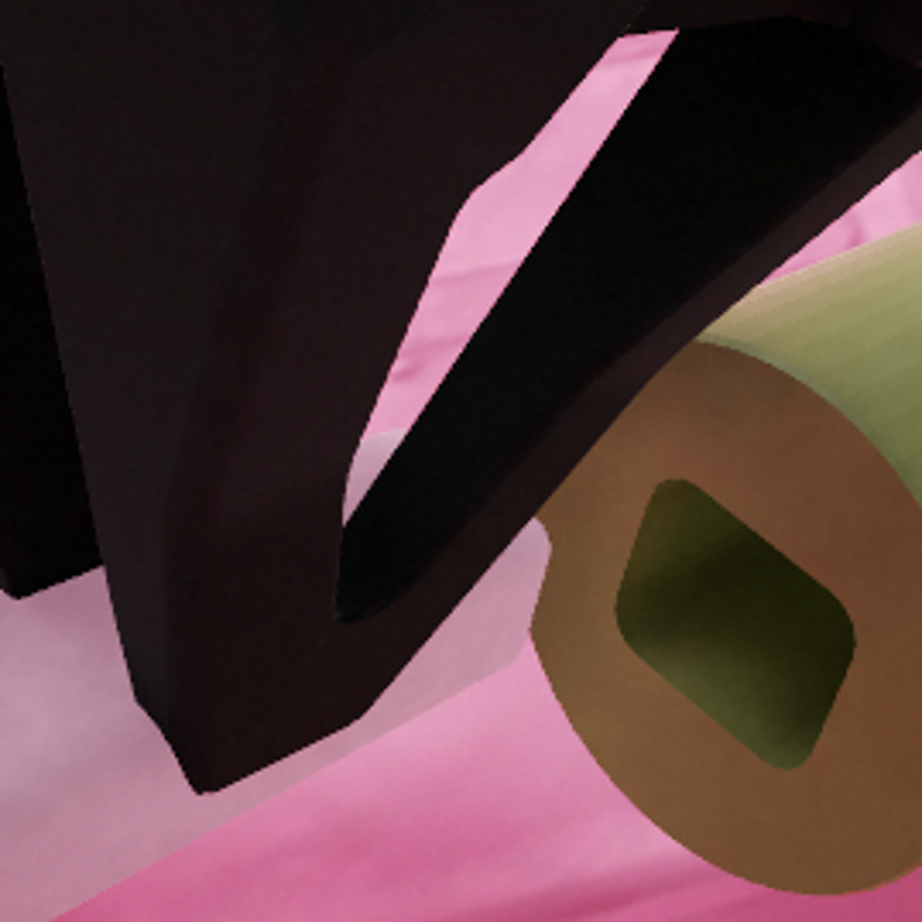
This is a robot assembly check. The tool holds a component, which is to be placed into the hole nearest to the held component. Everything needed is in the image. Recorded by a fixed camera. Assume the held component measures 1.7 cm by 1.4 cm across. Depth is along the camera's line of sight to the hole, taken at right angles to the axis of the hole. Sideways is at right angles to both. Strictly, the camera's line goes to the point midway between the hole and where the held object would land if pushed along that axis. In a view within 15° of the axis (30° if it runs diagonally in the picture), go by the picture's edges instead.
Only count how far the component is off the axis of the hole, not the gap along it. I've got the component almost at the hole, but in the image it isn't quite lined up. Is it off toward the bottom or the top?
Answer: top
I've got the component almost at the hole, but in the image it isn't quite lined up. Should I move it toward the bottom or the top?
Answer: bottom
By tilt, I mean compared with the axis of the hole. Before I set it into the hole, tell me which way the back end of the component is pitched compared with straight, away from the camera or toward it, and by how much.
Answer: Toward the camera by 2°
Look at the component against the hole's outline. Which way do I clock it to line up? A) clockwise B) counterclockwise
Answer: A
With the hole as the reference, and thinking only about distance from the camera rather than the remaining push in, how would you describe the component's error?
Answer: Further from the camera than the target
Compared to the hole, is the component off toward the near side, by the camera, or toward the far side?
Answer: Toward the far side, 3.9 mm.
